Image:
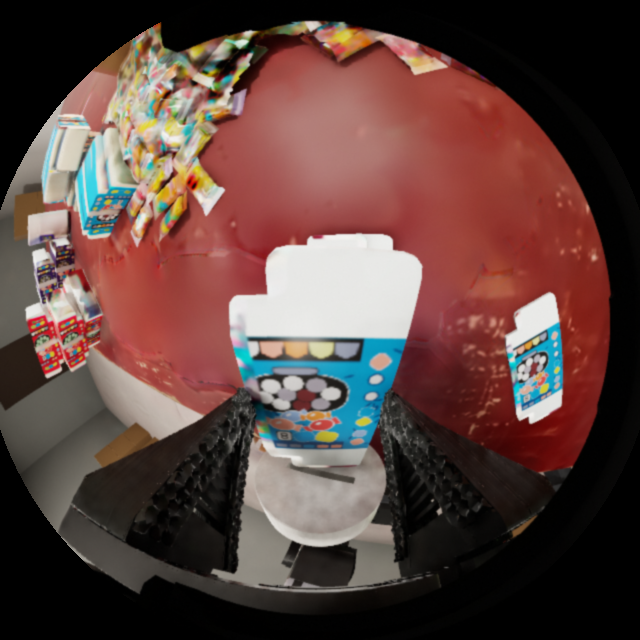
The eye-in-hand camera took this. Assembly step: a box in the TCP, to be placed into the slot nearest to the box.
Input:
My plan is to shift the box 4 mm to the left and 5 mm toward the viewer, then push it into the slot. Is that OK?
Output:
Not yet. Tilt the box's rear end 3 deg to the left and 12 deg away from the viewer, pivoting on its leading end. Twist it 18 deg clockwise, as seen from its rear end. Then make that move, and guide it straight in.
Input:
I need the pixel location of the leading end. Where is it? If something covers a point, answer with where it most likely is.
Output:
(326, 465)
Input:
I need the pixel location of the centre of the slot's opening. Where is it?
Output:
(320, 473)
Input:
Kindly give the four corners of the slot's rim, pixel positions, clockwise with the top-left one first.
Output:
(289, 462), (355, 477), (353, 483), (286, 467)
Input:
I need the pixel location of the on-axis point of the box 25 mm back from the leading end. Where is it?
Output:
(328, 449)
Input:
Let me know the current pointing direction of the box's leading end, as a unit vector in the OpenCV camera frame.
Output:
[-0.03, 0.85, 0.53]
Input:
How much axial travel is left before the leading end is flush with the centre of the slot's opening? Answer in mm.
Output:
3 mm
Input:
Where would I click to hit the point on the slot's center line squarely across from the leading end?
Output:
(319, 471)
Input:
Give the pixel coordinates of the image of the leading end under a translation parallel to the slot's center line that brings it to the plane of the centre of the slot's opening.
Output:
(326, 467)
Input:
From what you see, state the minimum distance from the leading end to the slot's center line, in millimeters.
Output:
7 mm
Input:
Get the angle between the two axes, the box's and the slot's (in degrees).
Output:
12 deg
